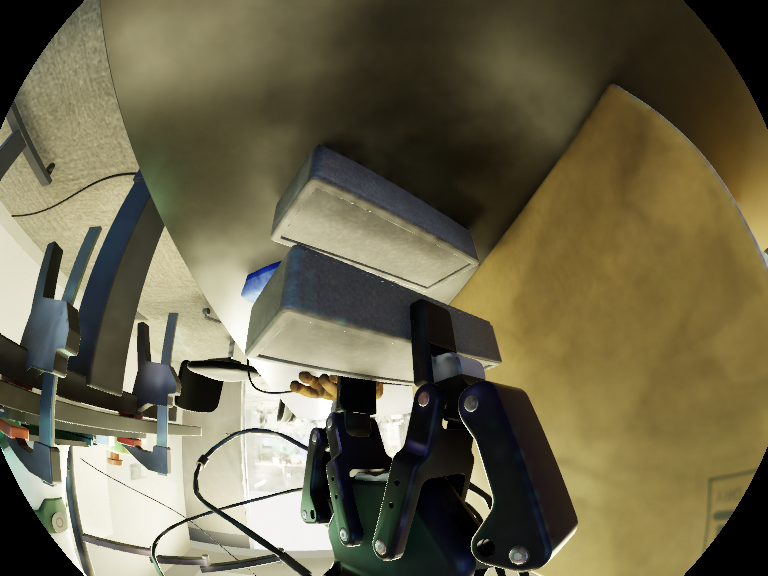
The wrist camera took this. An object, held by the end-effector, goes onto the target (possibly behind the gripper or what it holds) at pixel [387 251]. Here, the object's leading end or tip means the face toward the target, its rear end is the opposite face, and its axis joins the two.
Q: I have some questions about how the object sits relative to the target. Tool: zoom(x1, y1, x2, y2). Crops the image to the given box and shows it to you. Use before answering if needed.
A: zoom(180, 100, 620, 540)
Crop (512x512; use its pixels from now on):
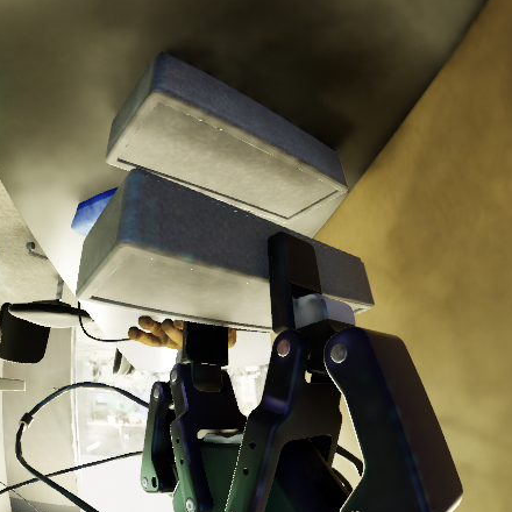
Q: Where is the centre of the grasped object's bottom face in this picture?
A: (240,249)
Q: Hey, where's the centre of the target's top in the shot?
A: (240,175)
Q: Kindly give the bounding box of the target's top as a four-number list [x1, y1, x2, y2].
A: [101, 86, 352, 225]
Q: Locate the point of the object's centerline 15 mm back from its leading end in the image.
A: (243,280)
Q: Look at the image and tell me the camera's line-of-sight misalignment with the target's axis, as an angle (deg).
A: 55
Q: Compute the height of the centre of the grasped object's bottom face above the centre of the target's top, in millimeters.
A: 39.9
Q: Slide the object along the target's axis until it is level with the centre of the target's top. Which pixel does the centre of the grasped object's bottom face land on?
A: (233,176)
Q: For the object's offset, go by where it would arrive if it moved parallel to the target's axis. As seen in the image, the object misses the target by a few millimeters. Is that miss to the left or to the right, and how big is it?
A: To the left, 3.6 mm
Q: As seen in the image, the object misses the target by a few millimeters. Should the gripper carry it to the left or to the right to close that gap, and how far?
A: To the right, 3.6 mm
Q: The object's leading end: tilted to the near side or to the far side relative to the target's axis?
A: Far side
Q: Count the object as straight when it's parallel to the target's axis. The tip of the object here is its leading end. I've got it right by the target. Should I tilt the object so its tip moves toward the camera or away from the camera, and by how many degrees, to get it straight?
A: Tip toward the camera, 6°
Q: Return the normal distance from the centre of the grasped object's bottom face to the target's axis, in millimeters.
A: 3.6
